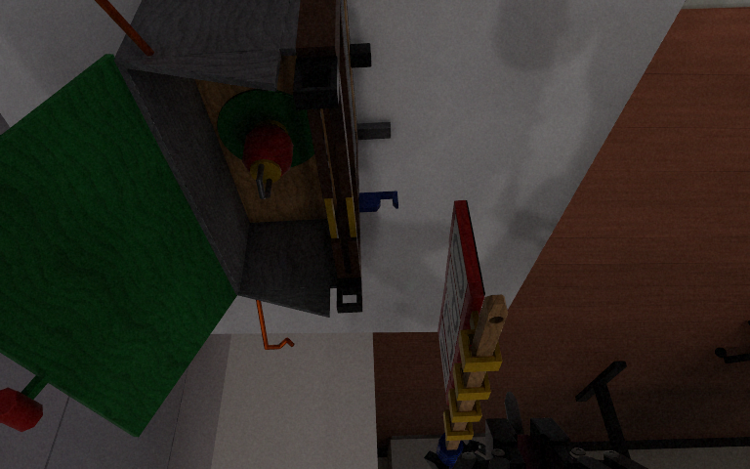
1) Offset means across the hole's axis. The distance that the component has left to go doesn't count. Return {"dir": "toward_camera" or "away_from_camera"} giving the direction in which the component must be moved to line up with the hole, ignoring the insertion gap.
{"dir": "away_from_camera"}
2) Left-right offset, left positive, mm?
1 mm
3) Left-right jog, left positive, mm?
-1 mm
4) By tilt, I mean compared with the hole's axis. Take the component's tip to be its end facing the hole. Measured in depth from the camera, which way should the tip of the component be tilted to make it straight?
Toward the camera
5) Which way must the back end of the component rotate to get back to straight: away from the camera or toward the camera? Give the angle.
Away from the camera, 5°
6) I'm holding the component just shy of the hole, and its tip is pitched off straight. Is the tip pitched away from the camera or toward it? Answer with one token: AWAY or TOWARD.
AWAY
